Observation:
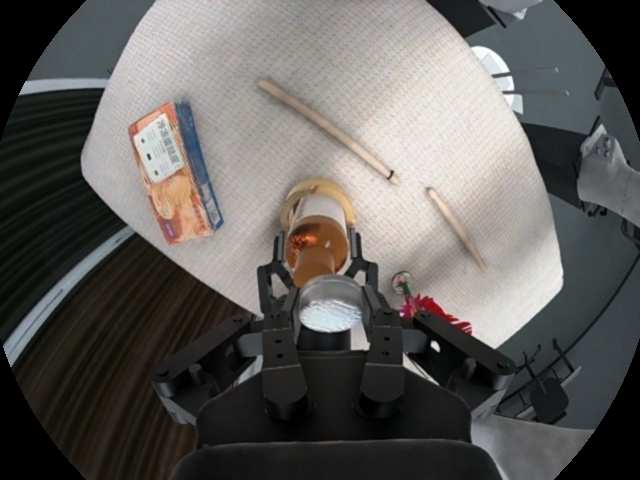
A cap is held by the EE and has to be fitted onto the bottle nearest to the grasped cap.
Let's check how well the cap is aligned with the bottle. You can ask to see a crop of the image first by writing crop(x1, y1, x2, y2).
crop(240, 210, 370, 340)
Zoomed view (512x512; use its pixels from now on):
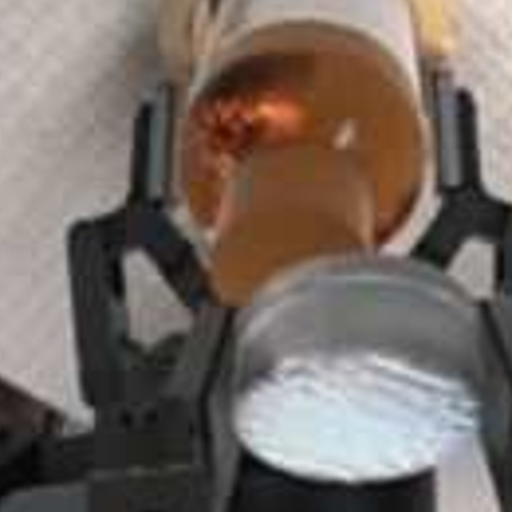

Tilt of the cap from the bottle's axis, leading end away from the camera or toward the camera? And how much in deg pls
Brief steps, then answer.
Leading end at (358, 330)
10 mm back along its center line: (360, 379)
If it were straight, that would be at (360, 371)
The difference has a component of 9.4 px away from the camera
At about 4.43 px/mm, that's 9.4 / 4.43 = 2.1 mm
Its tail end leans asin(2.1 / 10) = 12° that way, so its leading end points toward the camera
Answer: toward, 12 degrees

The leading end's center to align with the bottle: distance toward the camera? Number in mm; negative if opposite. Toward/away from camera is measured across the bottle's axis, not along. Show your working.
Leading end at (358, 330), bottle at (290, 272)
Gap along the axis ≈ 34.0 mm
Pushed straight on, it lands at (353, 218)
Its miss has a component of 53.8 px toward the camera
Scale that way ≈ 3.98 px/mm
Offset = 53.8 / 3.98 = 13.5 mm
Answer: -13.5

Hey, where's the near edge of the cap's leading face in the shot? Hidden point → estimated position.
(362, 250)

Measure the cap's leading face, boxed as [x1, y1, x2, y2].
[237, 251, 478, 395]

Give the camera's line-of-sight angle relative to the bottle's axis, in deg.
37 degrees

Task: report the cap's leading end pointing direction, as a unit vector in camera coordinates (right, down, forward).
[0.01, -0.64, 0.77]
